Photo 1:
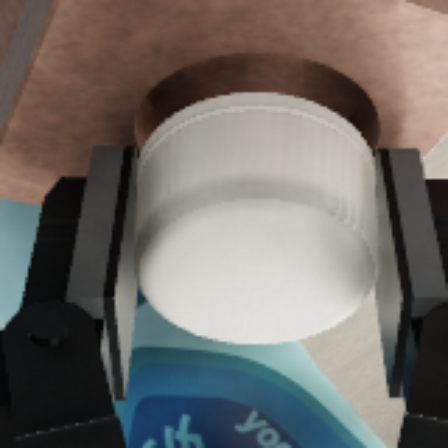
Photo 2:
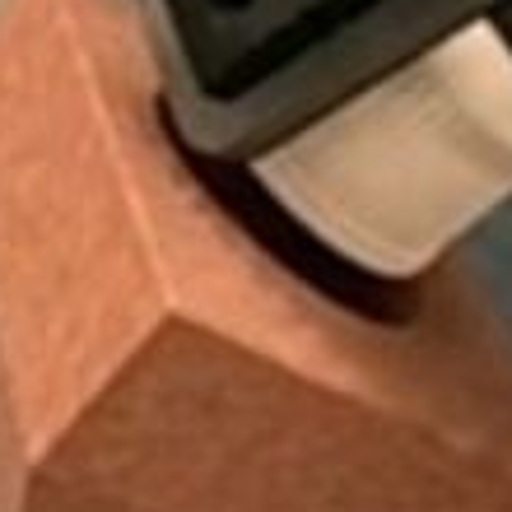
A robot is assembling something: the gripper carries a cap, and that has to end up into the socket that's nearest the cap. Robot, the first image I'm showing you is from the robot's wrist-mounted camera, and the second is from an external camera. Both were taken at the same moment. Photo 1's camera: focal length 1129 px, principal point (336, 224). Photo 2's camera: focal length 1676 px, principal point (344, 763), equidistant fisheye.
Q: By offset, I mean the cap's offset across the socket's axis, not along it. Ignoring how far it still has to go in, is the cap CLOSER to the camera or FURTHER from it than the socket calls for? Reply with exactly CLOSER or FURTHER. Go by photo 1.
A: FURTHER
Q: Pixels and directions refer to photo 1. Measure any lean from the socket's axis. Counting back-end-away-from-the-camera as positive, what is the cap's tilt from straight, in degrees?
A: -8 degrees
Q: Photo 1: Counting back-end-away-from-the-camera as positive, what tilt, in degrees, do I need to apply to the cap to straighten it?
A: 8 degrees
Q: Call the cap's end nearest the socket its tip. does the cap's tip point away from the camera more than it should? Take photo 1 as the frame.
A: yes
